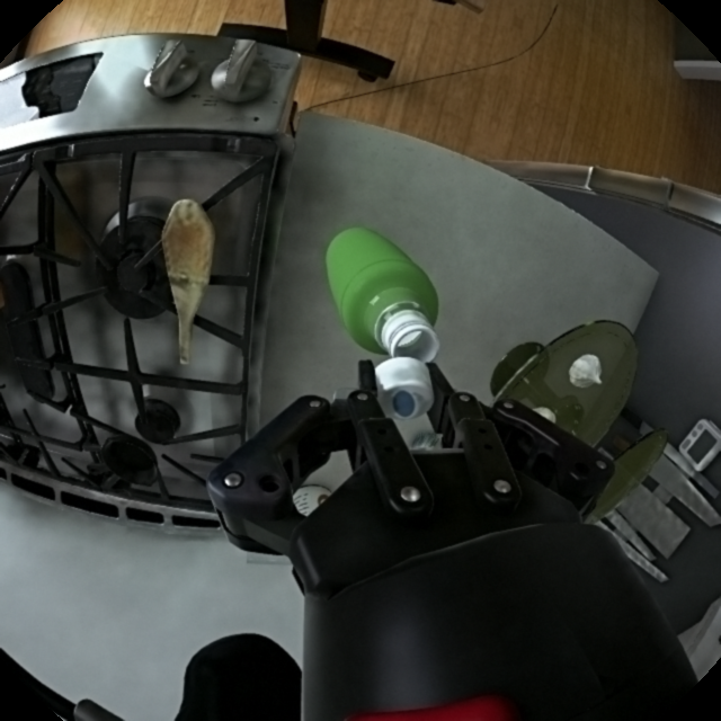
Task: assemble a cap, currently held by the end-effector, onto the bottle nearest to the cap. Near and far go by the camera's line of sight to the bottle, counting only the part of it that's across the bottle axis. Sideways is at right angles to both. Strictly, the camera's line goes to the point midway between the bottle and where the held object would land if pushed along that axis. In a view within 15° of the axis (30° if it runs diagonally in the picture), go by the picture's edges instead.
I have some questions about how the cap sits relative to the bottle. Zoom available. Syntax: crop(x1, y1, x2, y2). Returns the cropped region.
crop(320, 270, 460, 410)
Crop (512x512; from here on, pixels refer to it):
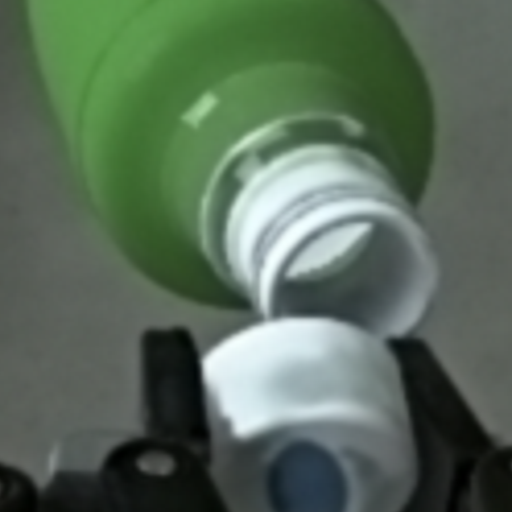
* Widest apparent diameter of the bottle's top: 183 px
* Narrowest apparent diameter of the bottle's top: 148 px
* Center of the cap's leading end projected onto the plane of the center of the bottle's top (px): (281, 369)
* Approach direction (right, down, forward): [-0.17, -0.52, 0.83]
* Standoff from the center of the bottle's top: 6.6 mm
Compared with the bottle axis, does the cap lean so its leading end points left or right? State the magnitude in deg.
Right, 12.7°
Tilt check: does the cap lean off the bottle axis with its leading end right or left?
Right
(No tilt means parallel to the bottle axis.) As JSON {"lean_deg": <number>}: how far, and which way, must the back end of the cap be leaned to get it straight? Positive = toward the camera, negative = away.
{"lean_deg": 6.6}
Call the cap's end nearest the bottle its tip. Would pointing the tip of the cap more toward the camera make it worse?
Yes
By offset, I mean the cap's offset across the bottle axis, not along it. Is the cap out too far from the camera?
Yes
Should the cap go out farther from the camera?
No
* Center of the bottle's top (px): (355, 293)
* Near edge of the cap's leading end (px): (249, 327)
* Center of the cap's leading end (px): (293, 395)
